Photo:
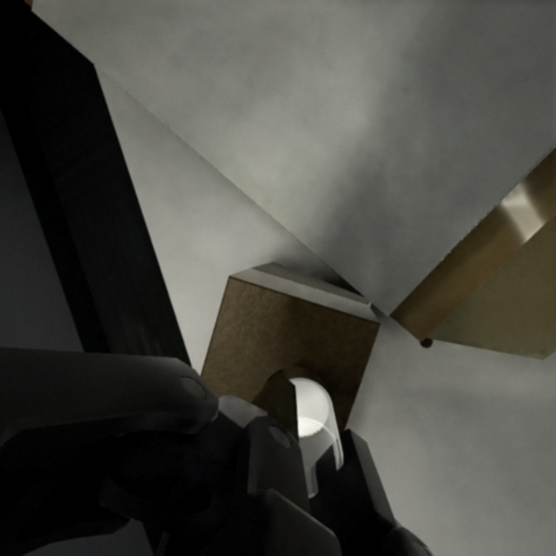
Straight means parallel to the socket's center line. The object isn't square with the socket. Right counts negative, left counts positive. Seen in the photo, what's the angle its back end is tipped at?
-3°
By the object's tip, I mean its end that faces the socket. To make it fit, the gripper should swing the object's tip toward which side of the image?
Right
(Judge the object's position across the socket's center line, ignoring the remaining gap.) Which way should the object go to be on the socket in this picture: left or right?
left
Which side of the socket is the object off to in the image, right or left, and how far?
Right, 2.0 mm
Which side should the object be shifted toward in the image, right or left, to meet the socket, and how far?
Left, 2.0 mm
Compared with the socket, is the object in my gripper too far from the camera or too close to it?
It's too close to the camera.
